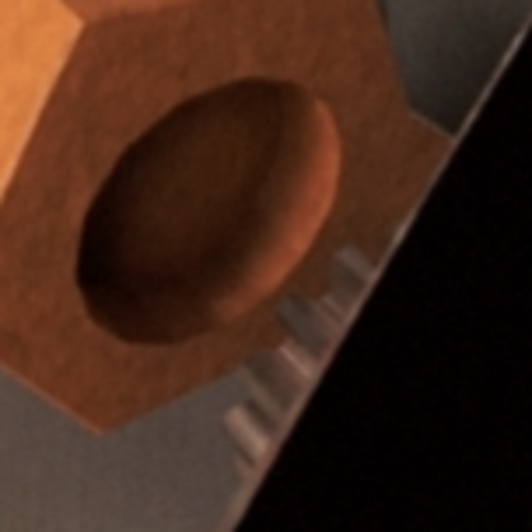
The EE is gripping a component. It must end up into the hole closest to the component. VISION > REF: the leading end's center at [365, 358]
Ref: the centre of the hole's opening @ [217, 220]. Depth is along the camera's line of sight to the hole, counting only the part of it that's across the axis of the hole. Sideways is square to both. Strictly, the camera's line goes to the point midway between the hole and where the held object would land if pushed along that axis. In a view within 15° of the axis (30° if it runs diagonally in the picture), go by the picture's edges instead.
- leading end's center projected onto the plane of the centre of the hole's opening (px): [239, 237]

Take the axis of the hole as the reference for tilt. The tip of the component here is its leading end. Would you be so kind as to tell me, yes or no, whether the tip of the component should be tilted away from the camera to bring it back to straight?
No

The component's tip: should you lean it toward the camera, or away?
toward

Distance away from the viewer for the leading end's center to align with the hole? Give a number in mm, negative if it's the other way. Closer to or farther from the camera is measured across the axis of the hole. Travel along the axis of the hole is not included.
-6.1

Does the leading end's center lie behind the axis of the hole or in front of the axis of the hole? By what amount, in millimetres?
6.1 mm behind
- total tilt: 5°
